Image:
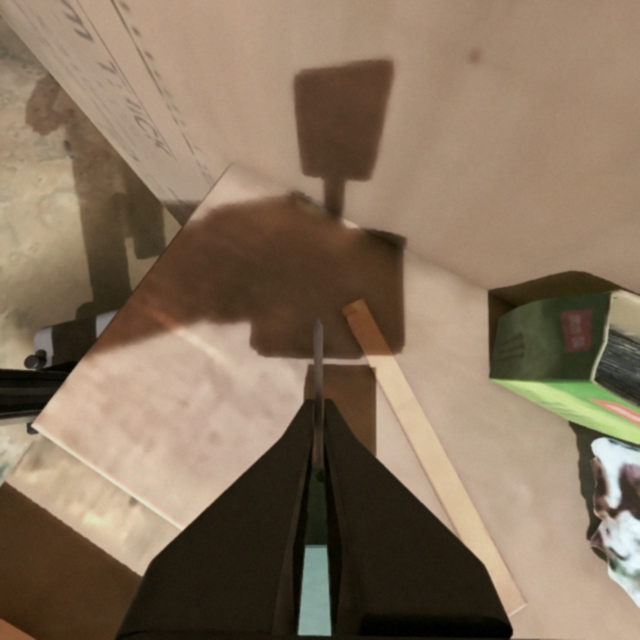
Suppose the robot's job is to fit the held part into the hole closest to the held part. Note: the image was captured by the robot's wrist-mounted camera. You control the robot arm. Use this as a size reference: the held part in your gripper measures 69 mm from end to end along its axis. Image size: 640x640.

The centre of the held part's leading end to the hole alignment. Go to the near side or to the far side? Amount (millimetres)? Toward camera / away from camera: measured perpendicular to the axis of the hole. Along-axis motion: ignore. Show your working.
Leading end at (318, 463), hole at (323, 476)
Gap along the axis ≈ 11.5 mm
Pushed straight in, it lands at (317, 486)
Its miss has a component of 9.6 px to the near side
Scale that way ≈ 1.7 px/mm
Offset = 9.6 / 1.7 = 5.6 mm
Final answer: 5.6 mm to the far side
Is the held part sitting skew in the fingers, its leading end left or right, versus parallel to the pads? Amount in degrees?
1 degree right
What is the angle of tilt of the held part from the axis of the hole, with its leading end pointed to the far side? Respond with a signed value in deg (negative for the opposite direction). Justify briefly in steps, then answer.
Leading end at (318, 463)
50 mm back along its center line: (318, 363)
If it were straight, that would be at (320, 356)
The difference has a component of 6.6 px to the near side
At about 0.92 px/mm, that's 6.6 / 0.92 = 7.2 mm
Its tail end leans asin(7.2 / 50) = 8° that way, so its leading end points to the far side
Final answer: 8
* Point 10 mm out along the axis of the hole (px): (324, 458)
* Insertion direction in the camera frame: [-0.02, 0.98, 0.22]
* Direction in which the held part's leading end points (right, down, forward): [0.00, 0.94, 0.35]
